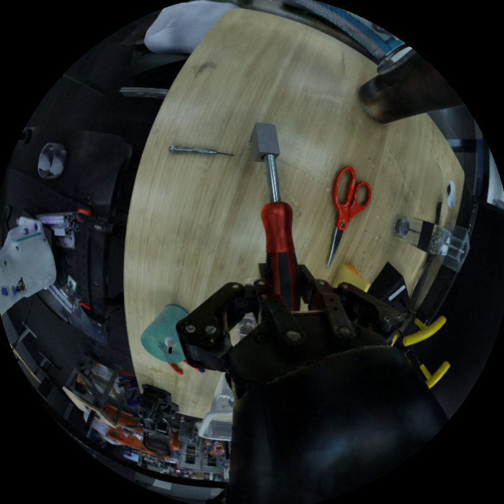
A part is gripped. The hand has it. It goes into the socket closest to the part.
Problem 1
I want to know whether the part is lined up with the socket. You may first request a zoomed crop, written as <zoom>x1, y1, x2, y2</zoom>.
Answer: <zoom>230, 120, 330, 220</zoom>
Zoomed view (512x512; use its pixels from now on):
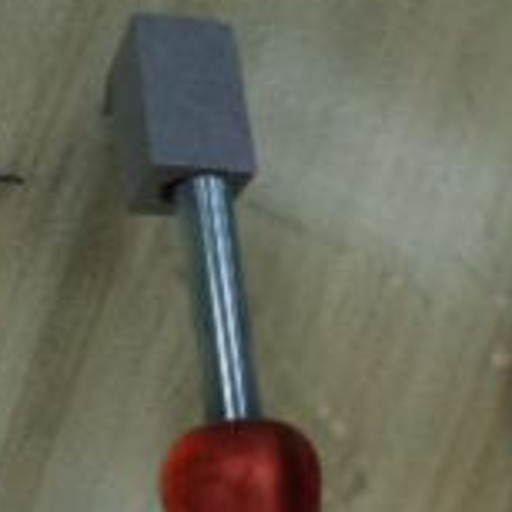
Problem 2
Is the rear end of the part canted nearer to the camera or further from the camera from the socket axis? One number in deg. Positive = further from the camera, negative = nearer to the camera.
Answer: 2
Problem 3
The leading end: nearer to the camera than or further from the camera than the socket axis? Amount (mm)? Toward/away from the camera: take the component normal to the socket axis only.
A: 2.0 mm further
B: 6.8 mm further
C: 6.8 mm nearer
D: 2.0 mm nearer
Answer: C
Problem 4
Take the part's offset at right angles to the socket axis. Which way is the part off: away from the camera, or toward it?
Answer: toward
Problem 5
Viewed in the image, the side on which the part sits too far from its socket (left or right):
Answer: Right
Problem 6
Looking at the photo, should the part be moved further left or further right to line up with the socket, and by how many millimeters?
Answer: Further left, 3.0 mm
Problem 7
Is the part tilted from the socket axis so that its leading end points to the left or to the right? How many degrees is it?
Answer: 1° left
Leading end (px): (202, 187)
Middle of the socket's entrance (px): (187, 191)
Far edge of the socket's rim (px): (189, 204)
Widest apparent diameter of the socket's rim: 58 px
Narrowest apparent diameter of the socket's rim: 27 px
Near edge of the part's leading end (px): (200, 175)
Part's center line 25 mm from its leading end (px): (218, 306)
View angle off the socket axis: 61°
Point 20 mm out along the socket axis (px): (197, 279)
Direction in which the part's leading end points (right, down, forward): [-0.09, -0.99, -0.04]
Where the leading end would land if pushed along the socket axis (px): (200, 173)
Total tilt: 2°
